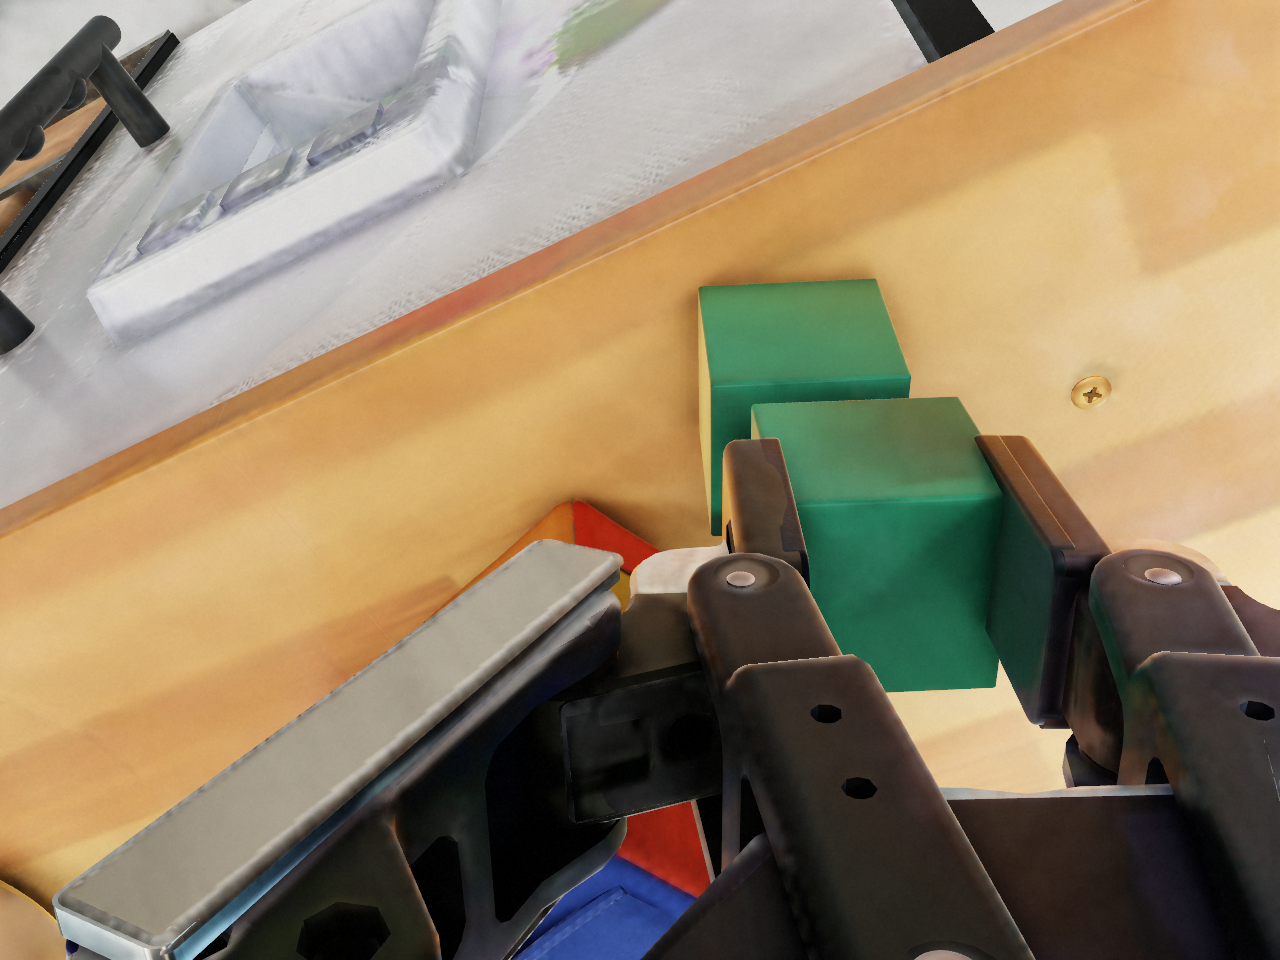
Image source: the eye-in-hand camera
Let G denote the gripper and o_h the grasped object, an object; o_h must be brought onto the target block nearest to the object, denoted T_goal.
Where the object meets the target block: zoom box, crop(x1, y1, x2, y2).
crop(630, 230, 1150, 750)
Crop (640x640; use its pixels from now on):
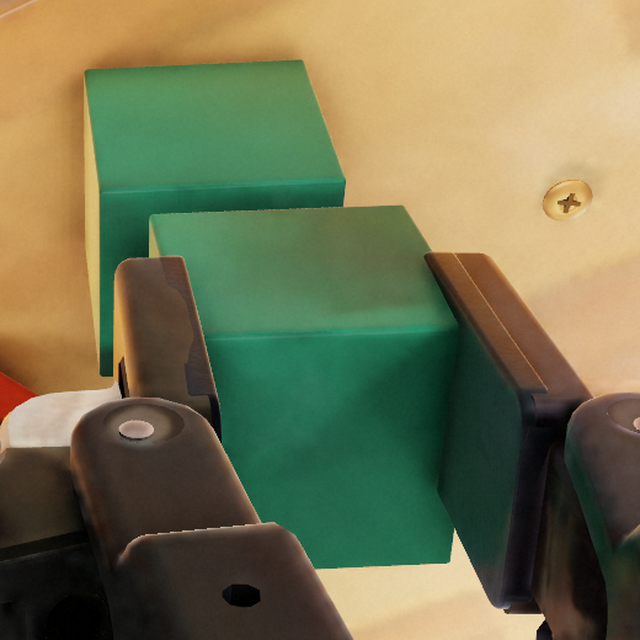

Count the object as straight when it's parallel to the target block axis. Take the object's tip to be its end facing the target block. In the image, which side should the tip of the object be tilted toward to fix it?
Right

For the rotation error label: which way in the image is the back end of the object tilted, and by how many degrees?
Right, 3°

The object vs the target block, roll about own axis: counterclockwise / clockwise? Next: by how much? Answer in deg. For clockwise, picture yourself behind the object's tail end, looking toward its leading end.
Clockwise, 1°

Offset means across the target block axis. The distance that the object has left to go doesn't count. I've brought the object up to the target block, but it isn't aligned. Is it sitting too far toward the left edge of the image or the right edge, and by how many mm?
The right edge, 5.1 mm

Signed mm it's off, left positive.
-5.1 mm

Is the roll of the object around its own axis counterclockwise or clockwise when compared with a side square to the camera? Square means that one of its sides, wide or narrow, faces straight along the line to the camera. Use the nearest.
Clockwise

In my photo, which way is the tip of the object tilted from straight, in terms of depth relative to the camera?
Away from the camera

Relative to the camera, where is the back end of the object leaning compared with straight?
Toward the camera

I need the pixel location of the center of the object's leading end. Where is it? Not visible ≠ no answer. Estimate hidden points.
[270, 320]

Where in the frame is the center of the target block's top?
[217, 284]

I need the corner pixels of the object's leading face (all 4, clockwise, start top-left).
[148, 212], [405, 202], [383, 420], [145, 430]

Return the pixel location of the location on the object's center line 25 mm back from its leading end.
[314, 435]

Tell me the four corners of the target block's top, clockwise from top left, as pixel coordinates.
[97, 190], [348, 178], [326, 369], [98, 380]

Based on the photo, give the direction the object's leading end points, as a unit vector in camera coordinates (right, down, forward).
[-0.03, -0.47, 0.88]

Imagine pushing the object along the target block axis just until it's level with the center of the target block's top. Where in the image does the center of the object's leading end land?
[258, 273]

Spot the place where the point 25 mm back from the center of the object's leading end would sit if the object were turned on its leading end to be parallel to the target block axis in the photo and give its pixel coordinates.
[308, 468]

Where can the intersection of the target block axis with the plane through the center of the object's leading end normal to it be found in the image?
[228, 331]
